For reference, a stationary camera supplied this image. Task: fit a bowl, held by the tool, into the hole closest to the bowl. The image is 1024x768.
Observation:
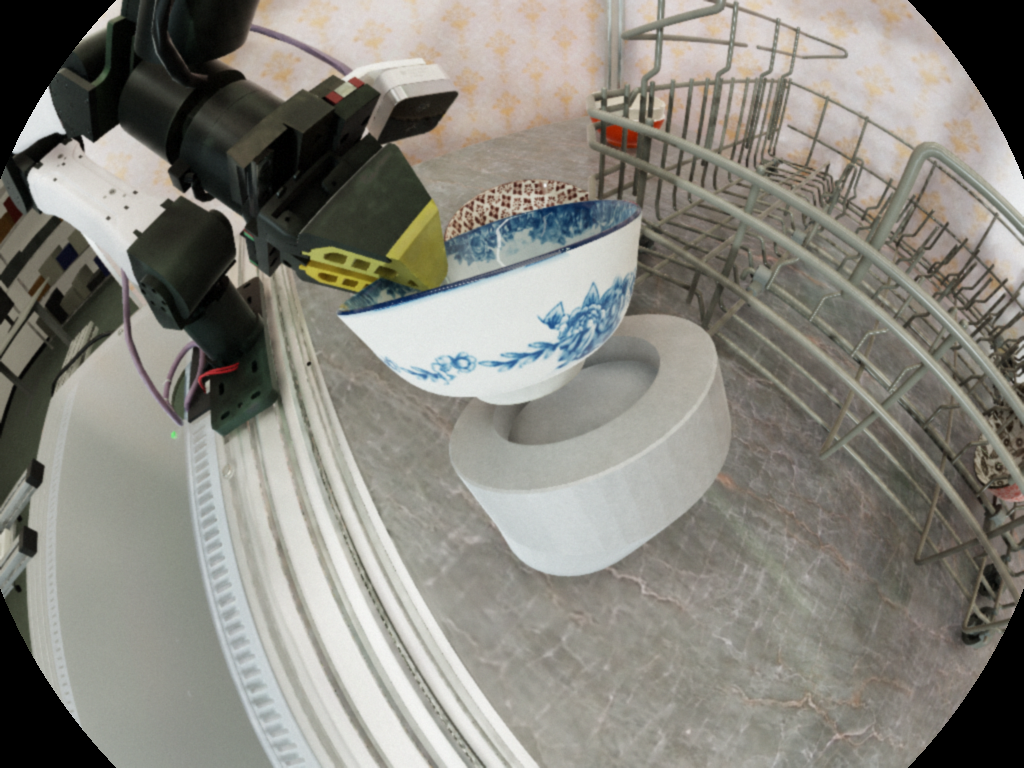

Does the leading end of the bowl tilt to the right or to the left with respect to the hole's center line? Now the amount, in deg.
8 degrees left
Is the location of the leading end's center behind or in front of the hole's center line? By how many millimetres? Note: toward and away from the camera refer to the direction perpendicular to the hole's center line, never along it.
16.2 mm behind
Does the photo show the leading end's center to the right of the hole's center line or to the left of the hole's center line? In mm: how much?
13.7 mm left
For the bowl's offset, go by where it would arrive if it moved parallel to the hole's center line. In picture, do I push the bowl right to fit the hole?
Yes
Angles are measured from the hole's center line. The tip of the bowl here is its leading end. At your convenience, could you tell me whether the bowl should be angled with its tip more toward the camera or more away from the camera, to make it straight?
Toward
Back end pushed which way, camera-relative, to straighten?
Away from the camera.
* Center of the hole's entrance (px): (573, 382)
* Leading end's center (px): (528, 370)
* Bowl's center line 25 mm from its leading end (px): (509, 316)
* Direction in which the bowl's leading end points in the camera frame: [0.31, 0.82, 0.48]
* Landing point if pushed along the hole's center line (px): (534, 382)
